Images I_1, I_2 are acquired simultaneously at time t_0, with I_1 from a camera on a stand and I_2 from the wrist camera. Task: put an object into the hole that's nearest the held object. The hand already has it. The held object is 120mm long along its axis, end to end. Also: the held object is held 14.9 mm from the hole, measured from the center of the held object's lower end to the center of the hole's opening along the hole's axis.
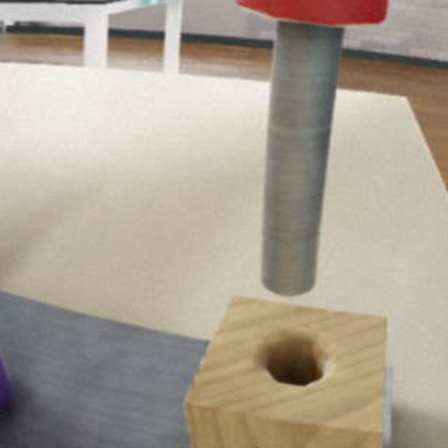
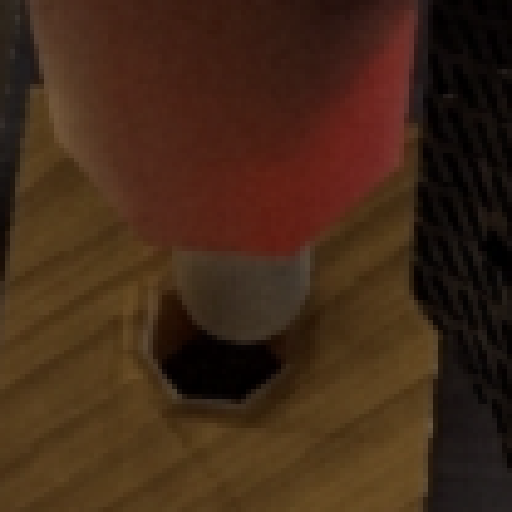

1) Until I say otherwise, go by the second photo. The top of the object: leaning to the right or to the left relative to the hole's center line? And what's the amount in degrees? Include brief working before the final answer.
Bottom at x=244, y=278
50 mm back along its center line: x=231, y=28
If it were straight, that would be at x=240, y=91
The difference has a component of 9.8 px to the left
At about 20.03 px/mm, that's 9.8 / 20.03 = 0.5 mm
Its top leans asin(0.5 / 50) = 1° that way, so its bottom points to the right
So: left, 1°
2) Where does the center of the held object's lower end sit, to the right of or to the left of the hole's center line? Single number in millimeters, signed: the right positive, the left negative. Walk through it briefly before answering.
Bottom at x=244, y=278, hole at x=218, y=320
Gap along the axis ≈ 14.9 mm
Pushed straight in, it lands at x=244, y=318
Its miss has a component of 25.8 px to the right
Scale that way ≈ 14.7 px/mm
Offset = 25.8 / 14.7 = 1.8 mm
So: 1.8
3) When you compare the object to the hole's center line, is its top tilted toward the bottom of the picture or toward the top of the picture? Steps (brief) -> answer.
Bottom at x=244, y=278
50 mm back along its center line: x=231, y=28
If it were straight, that would be at x=240, y=91
The difference has a component of 63.3 px toward the top of the picture
At about 19.62 px/mm, that's 63.3 / 19.62 = 3.2 mm
Its top leans asin(3.2 / 50) = 4° that way, so its bottom points toward the bottom of the picture
So: up
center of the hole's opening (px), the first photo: x=296, y=356
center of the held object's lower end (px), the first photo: x=288, y=281
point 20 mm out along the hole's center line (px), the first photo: x=301, y=253
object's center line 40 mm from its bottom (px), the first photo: x=312, y=13
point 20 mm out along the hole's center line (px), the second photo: x=215, y=264
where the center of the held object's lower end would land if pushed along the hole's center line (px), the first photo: x=285, y=355
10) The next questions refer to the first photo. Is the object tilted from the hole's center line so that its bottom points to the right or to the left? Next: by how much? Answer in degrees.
0°
